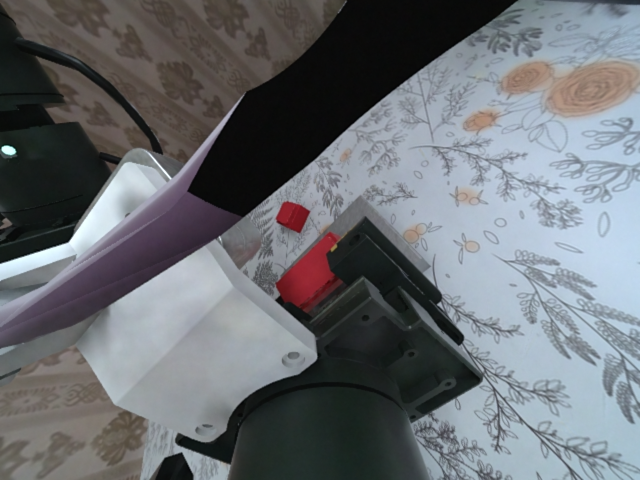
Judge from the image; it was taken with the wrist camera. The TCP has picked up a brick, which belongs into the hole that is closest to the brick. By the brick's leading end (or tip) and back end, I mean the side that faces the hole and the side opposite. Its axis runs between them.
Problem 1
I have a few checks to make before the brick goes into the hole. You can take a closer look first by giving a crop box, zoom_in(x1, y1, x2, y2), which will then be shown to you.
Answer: zoom_in(260, 200, 410, 350)
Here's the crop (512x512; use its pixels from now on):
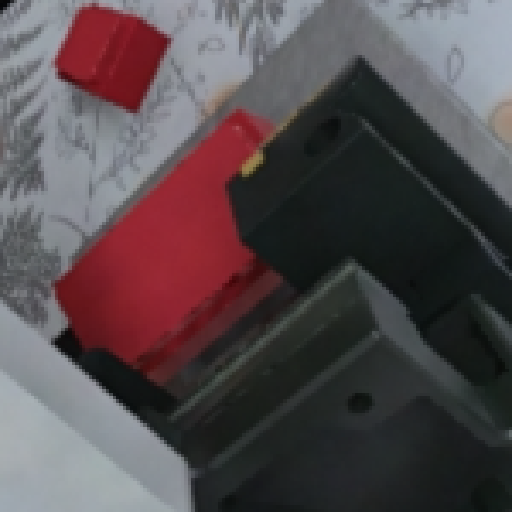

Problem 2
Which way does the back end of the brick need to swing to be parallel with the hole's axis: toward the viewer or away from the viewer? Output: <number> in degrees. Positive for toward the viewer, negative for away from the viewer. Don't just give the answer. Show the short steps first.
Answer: Leading end at [214, 254]
20 mm back along its center line: [175, 254]
If it were straight, that would be at [159, 235]
The difference has a component of 17.9 px toward the viewer
At about 3.22 px/mm, that's 17.9 / 3.22 = 5.6 mm
Its back end leans asin(5.6 / 20) = 16° that way, so its leading end points away from the viewer
Answer: -16
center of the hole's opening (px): [246, 257]
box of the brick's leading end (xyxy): [95, 119, 353, 386]
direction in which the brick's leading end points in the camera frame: [0.44, 0.14, 0.89]
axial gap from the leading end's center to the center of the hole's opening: 12.8 mm
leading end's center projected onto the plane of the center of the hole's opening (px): [244, 264]
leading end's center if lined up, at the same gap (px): [215, 246]
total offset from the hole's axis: 1.9 mm
